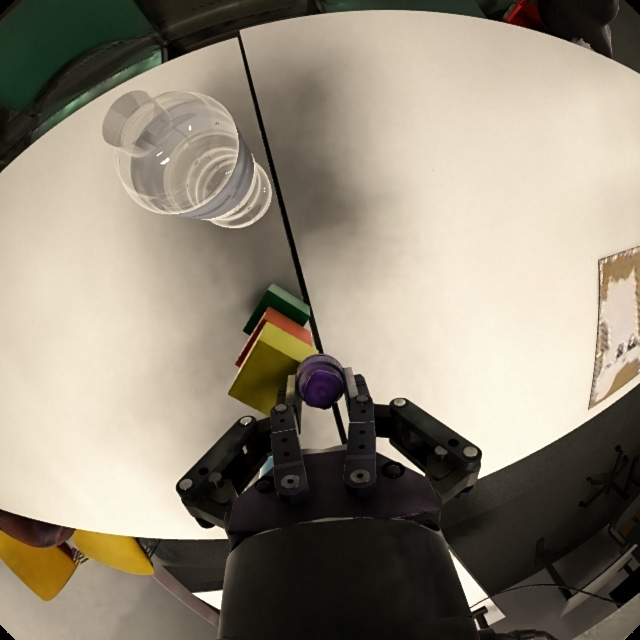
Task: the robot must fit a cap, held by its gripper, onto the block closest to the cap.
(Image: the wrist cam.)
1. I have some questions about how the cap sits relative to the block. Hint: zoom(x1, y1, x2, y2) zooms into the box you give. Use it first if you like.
zoom(170, 200, 460, 490)
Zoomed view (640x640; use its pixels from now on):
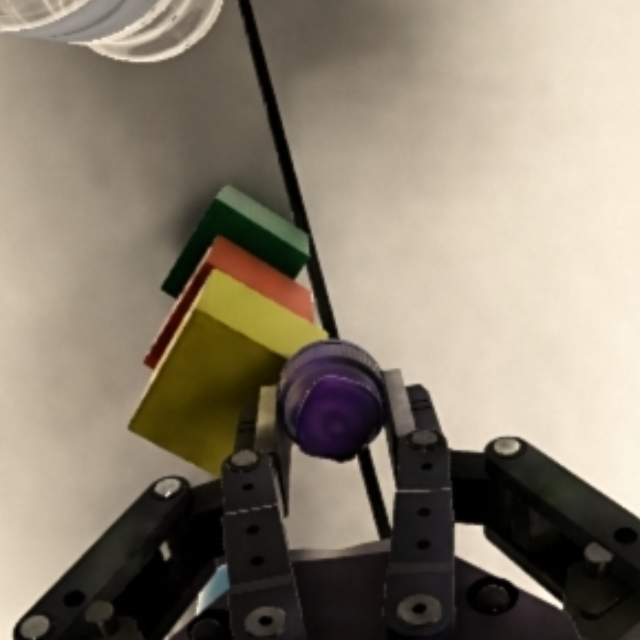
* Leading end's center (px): (331, 388)
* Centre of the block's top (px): (227, 409)
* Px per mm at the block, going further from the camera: 2.8
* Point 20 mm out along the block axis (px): (221, 439)
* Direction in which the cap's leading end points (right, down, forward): [-0.02, -0.16, 0.99]
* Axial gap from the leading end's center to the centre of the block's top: 5.5 mm
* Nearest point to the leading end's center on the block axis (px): (225, 417)
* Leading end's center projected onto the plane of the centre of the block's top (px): (330, 381)

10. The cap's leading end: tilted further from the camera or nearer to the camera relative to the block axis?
Further

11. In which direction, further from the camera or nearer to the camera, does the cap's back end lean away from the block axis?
Nearer

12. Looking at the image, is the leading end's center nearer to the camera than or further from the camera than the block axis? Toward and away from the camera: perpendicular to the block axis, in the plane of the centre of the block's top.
Nearer

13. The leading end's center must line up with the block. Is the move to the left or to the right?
Left

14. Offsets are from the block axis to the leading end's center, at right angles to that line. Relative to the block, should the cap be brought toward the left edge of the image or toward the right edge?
It should be brought toward the left edge.
